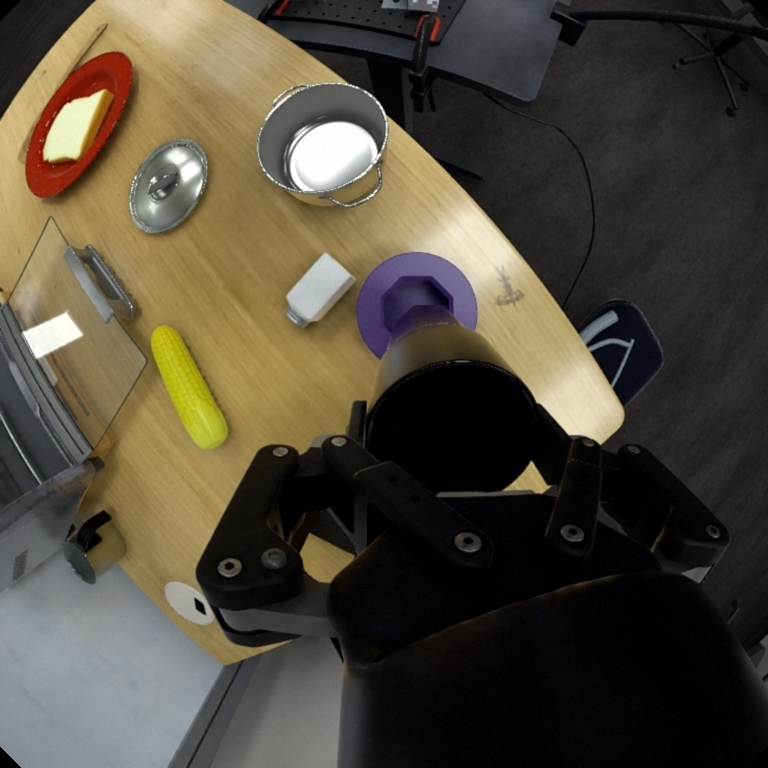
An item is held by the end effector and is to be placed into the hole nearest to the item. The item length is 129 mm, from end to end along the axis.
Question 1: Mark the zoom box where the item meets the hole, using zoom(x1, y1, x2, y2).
zoom(290, 190, 580, 480)
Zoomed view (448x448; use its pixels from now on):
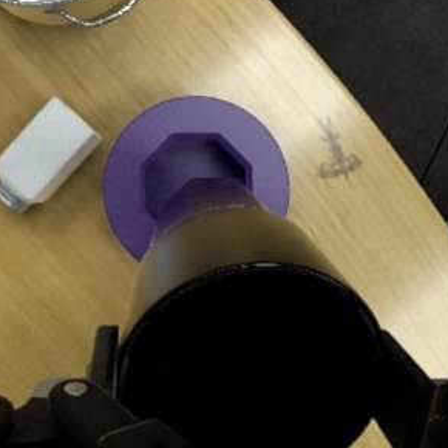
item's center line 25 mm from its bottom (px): (218, 248)
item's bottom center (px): (212, 228)
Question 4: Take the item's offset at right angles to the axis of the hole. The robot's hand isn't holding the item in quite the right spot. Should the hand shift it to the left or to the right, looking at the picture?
It should shift it to the left.
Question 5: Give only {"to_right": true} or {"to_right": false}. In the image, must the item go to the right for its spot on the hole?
{"to_right": false}
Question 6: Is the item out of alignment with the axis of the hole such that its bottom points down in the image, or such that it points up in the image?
up
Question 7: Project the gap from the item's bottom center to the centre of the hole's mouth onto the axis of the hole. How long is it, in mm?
Unclear from nearly end-on: roughly 20 to 52 mm. A look from the side would help.
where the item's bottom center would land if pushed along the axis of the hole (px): (209, 225)
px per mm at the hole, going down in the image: 1.9
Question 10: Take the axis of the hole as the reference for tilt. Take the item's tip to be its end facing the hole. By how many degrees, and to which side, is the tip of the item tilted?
3° to the left
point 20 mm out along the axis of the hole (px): (197, 187)
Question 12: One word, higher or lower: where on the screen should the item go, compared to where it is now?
higher
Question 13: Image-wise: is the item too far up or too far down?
Too far down
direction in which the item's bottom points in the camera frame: [0.02, -0.45, 0.89]
